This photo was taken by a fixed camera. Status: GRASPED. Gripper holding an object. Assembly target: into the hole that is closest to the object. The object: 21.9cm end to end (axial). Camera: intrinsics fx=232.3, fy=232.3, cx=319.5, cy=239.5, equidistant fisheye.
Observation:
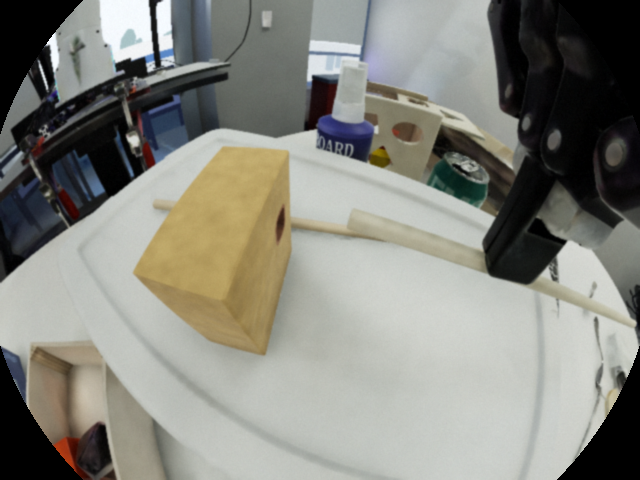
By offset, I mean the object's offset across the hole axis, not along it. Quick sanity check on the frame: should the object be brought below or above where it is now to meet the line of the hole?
Below

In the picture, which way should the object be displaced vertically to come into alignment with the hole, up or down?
Down

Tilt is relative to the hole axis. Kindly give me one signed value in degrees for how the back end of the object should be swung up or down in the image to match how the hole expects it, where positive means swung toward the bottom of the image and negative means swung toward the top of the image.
-8°

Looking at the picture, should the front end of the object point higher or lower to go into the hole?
lower

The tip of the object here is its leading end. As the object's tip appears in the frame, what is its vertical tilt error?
Tip tilted up

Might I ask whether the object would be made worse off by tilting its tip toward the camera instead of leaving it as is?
No

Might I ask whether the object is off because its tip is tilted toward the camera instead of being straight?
No

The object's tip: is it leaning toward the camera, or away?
away

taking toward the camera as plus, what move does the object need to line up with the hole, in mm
-5.5 mm
